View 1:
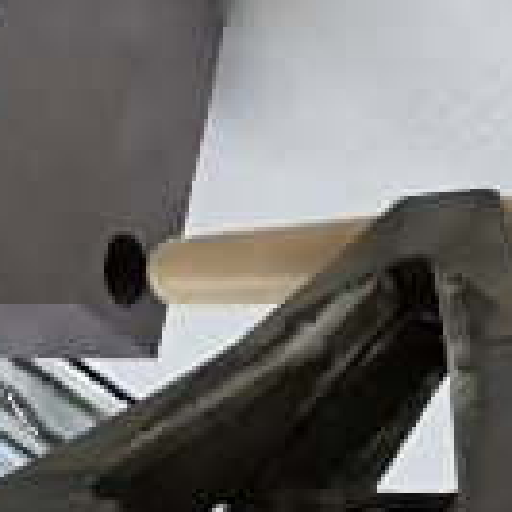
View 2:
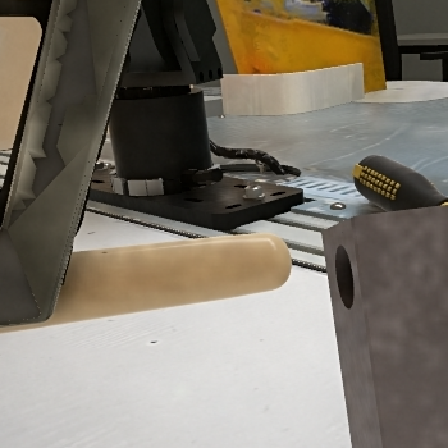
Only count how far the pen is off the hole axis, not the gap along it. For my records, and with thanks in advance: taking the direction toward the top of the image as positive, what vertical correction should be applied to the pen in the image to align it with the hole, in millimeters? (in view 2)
-4.7 mm
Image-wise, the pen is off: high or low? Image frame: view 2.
High
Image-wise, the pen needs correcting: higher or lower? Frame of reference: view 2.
Lower
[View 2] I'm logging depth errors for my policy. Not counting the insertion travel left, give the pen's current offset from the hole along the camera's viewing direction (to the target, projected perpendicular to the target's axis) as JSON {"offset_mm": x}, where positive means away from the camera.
{"offset_mm": -7.4}
